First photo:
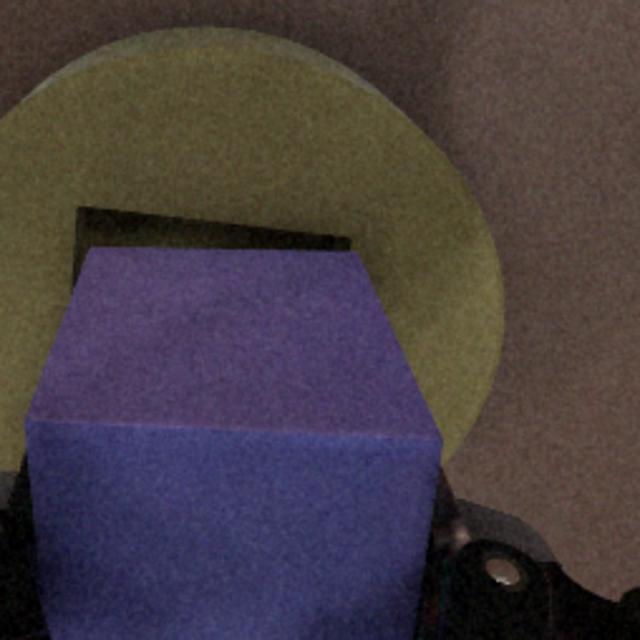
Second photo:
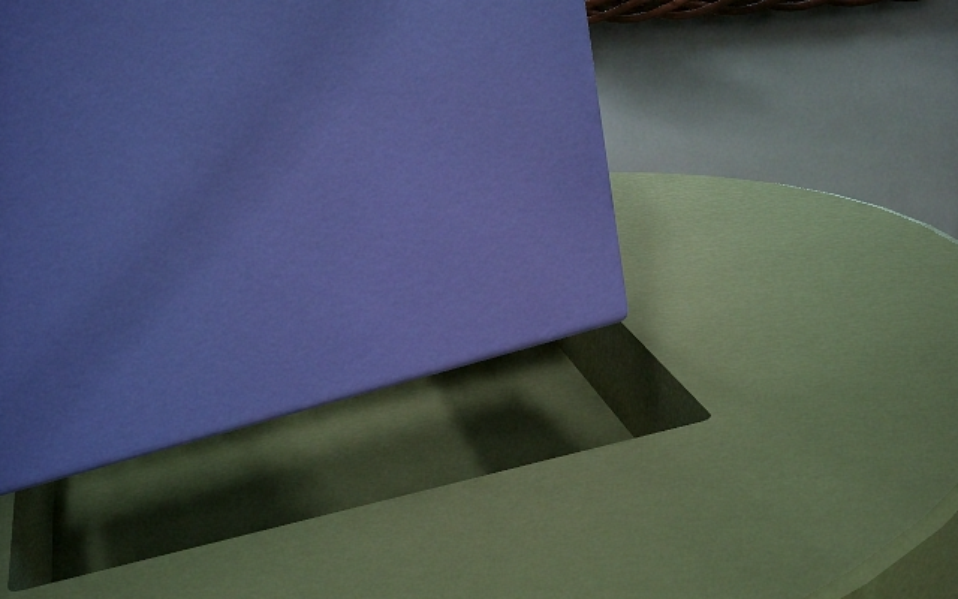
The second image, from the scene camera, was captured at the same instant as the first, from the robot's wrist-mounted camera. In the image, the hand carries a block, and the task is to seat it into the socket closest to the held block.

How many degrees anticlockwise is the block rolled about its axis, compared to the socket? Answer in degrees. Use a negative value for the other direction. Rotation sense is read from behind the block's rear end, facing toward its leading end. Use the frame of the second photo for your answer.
+7

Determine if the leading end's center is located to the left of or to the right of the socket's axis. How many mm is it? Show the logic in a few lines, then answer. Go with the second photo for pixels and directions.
Leading end at [255, 315], socket at [322, 379]
Gap along the axis ≈ 8.9 mm
Pushed straight in, it lands at [272, 392]
Its miss has a component of 51.9 px to the left
Scale that way ≈ 9.37 px/mm
Offset = 51.9 / 9.37 = 5.5 mm
So: 5.5 mm left

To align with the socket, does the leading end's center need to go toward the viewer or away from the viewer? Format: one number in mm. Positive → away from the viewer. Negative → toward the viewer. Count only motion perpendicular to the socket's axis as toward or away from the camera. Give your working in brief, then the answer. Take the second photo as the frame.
The second photo: leading end at [255, 315], socket at [322, 379]
The first photo: leading end at [219, 362], socket at [196, 340]
Let g be the gap along the axis, d the offset away from the second photo's camera, and s the offset to the right in the second photo
s ≈ -5.5 mm
In the second photo it looks 8.0 mm out along the axis: 0.93 g + 0.36 d + 0.01 s = 8.0
In the first photo it looks 4.8 mm out along the axis: 0.54 g + 0.83 d - 0.12 s = 4.8
Solving: g = 9.0 mm, d = -0.9 mm
So: +0.9

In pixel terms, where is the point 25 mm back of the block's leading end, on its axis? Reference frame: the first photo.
[220, 433]

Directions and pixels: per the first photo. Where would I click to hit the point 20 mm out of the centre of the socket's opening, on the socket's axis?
[195, 389]

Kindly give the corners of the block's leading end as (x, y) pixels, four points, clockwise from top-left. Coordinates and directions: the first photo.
[89, 245], [358, 249], [338, 470], [101, 457]

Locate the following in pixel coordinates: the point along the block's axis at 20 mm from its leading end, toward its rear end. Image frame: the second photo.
[215, 132]

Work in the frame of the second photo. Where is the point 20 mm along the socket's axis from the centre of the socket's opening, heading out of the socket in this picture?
[285, 203]

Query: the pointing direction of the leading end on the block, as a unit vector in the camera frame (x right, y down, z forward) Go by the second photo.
[0.16, 0.93, 0.33]

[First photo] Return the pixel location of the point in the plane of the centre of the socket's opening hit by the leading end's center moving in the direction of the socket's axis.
[218, 342]

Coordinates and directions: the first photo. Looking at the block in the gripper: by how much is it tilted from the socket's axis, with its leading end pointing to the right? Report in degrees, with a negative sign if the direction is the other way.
0
